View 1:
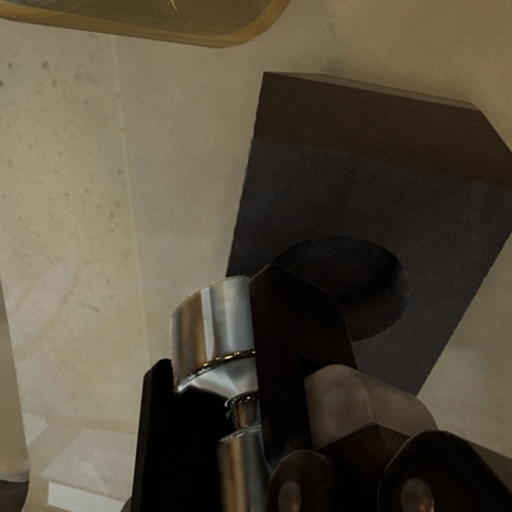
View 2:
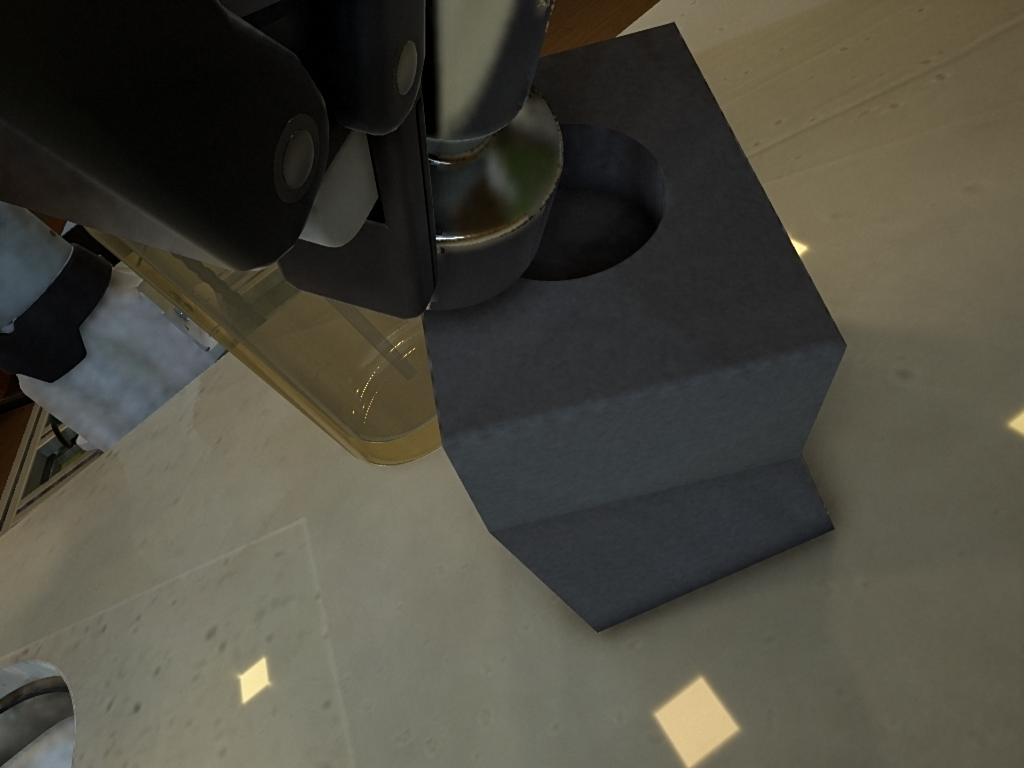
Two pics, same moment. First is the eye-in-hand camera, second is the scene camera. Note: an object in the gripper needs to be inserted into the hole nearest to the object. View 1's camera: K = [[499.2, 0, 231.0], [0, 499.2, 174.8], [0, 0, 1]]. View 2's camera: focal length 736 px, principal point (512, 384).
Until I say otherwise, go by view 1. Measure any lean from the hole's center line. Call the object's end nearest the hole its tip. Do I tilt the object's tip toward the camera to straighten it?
No.
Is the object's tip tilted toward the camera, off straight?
Yes.
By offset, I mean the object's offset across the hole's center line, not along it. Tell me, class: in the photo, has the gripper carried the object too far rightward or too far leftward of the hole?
It has carried it too far leftward.
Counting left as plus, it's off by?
22 mm
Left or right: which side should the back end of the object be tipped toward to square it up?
Left
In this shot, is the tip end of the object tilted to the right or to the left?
It's tilted to the left.
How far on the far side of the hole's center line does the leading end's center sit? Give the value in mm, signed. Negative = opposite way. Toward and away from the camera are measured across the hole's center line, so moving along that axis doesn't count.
1
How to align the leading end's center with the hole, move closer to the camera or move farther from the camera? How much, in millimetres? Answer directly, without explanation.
1 mm closer
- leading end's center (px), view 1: (243, 314)
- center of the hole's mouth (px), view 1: (334, 293)
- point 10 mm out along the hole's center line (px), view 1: (337, 324)
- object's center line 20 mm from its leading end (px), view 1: (257, 397)
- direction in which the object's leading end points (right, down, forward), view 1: [-0.13, -0.69, 0.71]
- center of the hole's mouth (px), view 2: (560, 196)
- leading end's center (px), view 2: (432, 215)
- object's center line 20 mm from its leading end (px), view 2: (439, 128)
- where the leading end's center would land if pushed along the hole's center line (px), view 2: (443, 248)
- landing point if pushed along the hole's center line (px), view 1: (246, 290)
